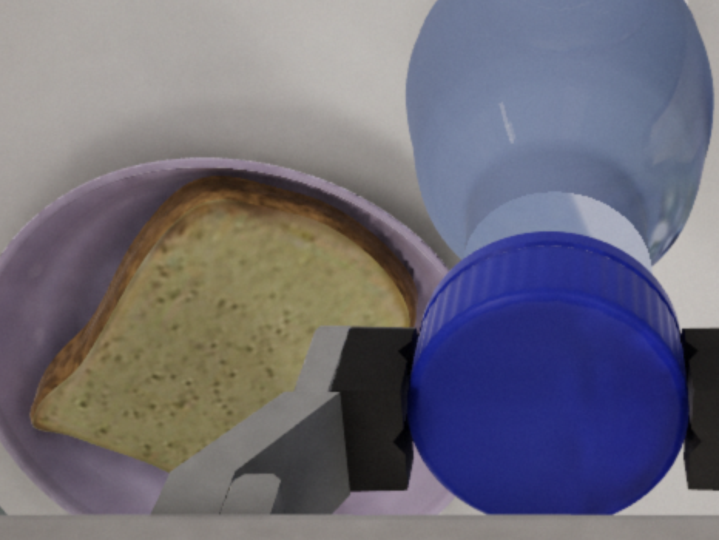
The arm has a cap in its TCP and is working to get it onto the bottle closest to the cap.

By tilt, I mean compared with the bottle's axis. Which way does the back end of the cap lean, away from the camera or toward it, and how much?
Toward the camera, 6 degrees.

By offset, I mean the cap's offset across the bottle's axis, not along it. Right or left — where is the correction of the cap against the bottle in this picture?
Right

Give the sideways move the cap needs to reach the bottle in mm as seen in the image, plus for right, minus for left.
+1.2 mm

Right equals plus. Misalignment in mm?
-1.2 mm

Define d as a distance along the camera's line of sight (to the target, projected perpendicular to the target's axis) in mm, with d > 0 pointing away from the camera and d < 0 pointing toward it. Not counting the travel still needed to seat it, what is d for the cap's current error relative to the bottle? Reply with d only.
-6.6

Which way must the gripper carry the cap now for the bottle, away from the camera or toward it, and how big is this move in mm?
Away from the camera, 6.6 mm.
